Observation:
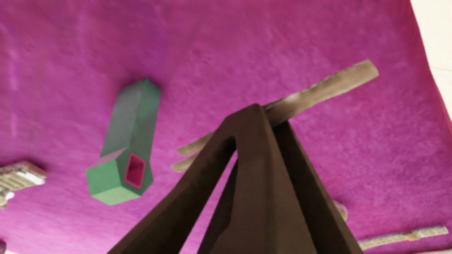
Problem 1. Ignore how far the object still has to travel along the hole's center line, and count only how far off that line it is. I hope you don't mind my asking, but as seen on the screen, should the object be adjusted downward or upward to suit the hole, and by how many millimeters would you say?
Upward, 2 mm
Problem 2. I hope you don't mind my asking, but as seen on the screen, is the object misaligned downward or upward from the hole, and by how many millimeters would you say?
Downward, 2 mm
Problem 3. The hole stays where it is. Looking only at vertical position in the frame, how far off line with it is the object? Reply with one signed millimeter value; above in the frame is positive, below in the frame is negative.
-2 mm
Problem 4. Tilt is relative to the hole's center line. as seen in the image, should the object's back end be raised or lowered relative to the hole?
it should be lowered.
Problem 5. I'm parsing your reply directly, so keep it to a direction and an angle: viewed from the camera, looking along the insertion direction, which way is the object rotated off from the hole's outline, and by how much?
clockwise 11°
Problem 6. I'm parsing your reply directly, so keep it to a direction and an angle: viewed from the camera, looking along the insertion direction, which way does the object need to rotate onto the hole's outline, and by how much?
counterclockwise 11°
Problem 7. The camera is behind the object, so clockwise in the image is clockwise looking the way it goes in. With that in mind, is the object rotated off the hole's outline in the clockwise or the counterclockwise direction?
It's rotated off in the clockwise direction.
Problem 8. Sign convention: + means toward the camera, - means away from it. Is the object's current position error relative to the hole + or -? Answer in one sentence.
The error is -.
